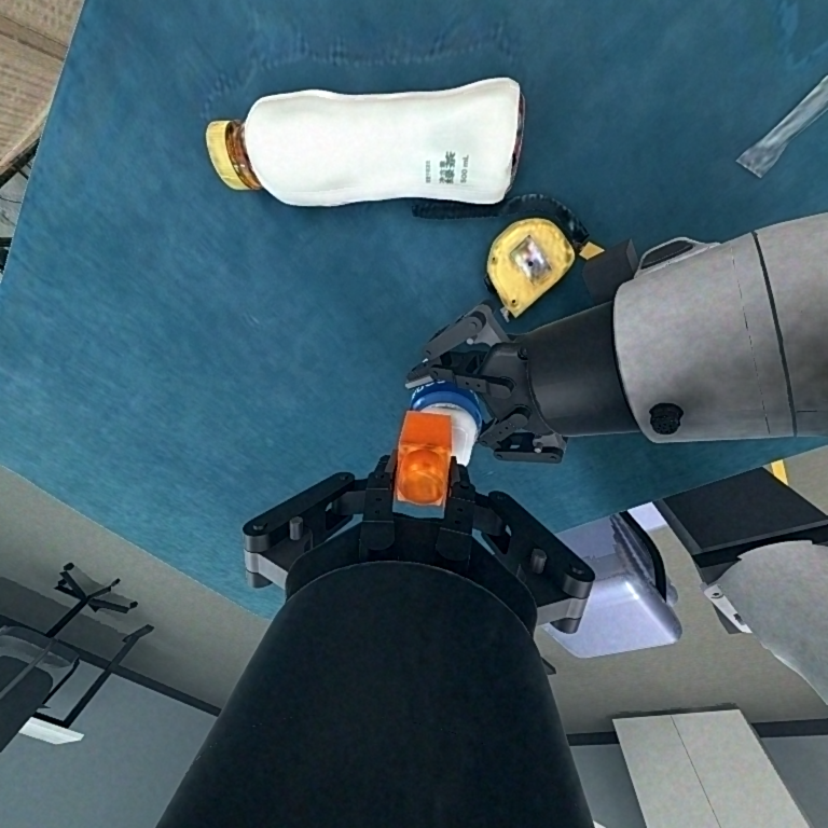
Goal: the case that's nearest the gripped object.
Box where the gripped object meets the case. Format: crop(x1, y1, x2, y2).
crop(330, 390, 510, 570)
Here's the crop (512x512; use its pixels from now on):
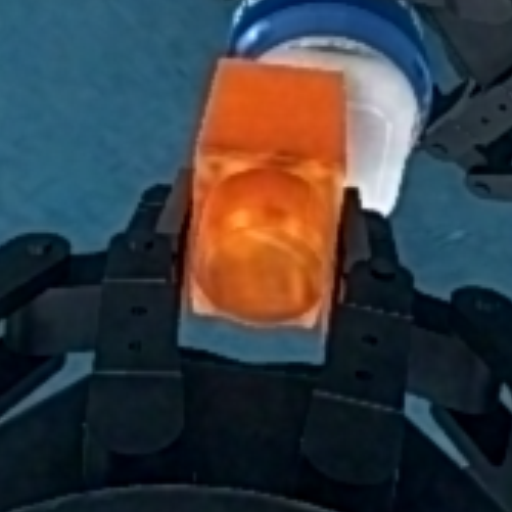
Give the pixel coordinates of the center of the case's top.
[320, 165]
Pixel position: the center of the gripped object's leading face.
[269, 172]
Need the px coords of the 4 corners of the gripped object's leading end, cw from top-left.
[220, 56], [344, 70], [313, 274], [204, 260]
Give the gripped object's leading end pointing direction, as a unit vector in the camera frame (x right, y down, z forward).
[0.09, -0.44, 0.89]
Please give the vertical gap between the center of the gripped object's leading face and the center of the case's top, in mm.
9.4
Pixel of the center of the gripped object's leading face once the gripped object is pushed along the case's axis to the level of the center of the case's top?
[273, 149]
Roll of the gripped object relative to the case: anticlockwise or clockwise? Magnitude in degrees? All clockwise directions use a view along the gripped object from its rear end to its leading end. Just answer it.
0 deg
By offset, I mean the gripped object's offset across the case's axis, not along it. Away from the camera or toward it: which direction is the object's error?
Toward the camera.
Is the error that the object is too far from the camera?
No
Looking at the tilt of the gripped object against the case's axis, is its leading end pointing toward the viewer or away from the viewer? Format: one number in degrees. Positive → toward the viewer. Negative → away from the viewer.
-5
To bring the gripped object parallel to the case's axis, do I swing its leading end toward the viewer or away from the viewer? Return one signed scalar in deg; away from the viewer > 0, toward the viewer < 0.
-5
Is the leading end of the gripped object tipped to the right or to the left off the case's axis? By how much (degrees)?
1 deg left
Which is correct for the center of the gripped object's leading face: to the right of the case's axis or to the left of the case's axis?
Left
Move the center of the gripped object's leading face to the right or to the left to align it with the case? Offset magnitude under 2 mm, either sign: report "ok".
Right
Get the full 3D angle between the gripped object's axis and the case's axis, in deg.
5
